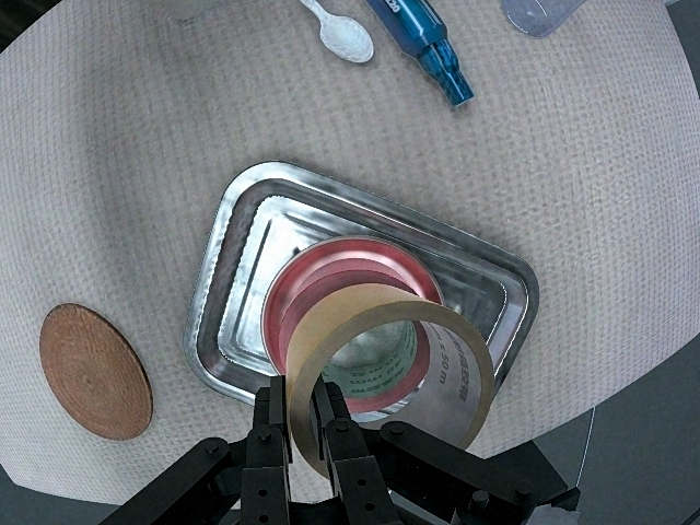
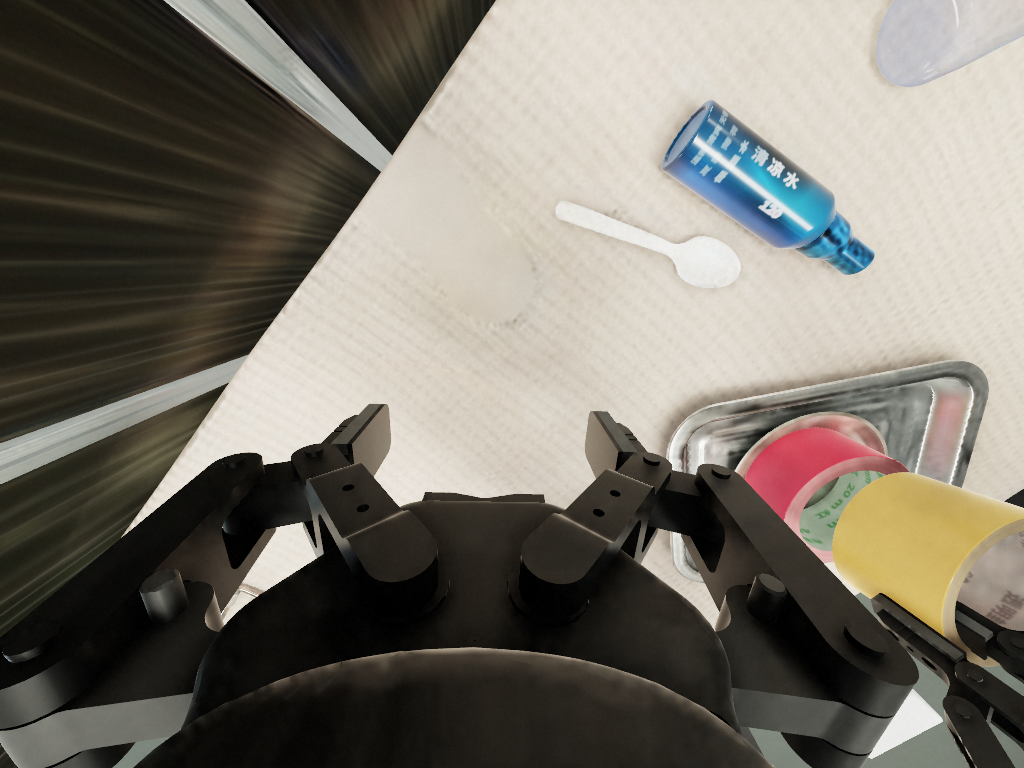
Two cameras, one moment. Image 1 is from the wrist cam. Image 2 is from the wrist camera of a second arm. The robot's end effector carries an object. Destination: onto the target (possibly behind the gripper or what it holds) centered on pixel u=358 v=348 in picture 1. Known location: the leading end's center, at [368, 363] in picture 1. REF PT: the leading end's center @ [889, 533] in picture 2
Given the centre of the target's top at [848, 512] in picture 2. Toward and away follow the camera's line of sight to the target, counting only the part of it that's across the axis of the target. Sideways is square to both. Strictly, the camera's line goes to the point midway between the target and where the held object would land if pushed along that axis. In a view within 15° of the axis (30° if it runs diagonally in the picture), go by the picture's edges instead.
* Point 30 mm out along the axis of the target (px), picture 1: [361, 370]
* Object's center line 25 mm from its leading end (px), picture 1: [380, 380]
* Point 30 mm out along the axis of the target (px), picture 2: [890, 542]
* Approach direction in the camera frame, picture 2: [-0.04, -0.32, 0.95]
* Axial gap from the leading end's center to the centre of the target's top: 25.7 mm
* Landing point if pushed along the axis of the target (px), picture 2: [853, 508]
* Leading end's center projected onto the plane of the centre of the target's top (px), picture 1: [364, 345]
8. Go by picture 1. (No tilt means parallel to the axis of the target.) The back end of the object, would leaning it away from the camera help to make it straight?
Yes
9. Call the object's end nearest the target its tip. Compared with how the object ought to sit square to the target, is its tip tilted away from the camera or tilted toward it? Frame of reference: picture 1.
Away from the camera
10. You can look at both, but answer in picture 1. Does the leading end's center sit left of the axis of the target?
No
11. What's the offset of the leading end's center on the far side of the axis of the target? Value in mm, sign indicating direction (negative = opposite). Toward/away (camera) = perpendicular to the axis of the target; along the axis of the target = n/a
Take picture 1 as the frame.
-1.0
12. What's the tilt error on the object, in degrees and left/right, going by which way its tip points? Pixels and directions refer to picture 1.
10.0° left
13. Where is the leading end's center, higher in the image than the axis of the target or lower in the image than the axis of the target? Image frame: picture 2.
Higher
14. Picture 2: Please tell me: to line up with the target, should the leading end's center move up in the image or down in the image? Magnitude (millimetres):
4.5 mm down
